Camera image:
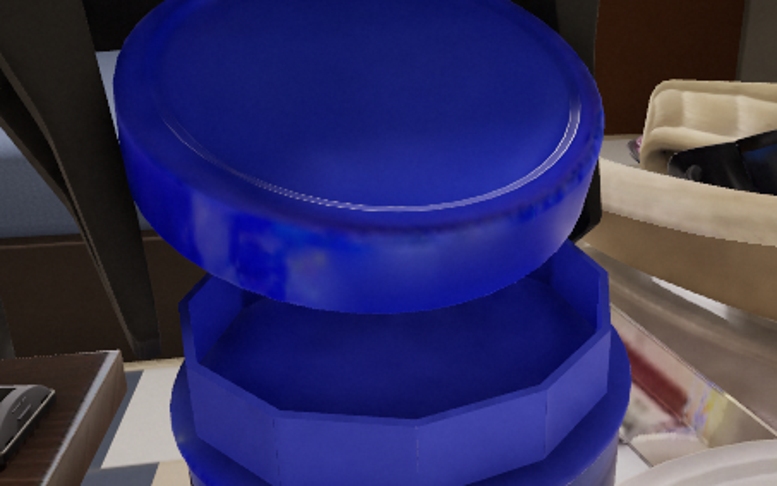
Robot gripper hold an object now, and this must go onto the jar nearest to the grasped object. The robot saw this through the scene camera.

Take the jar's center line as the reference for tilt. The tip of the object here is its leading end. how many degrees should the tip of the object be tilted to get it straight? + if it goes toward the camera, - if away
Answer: +20°
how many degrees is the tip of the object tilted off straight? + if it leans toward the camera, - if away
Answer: -20°
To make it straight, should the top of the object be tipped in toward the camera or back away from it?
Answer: It should be tipped 20 degrees back away from the camera.
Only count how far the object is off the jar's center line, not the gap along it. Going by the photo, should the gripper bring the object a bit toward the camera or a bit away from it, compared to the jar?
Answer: A bit toward the camera, 13.3 mm.
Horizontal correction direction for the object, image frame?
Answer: right
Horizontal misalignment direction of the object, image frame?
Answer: left
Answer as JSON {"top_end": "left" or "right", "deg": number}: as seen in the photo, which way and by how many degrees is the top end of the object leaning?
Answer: {"top_end": "right", "deg": 7}
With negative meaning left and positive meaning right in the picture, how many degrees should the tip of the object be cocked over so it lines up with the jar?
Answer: 7°
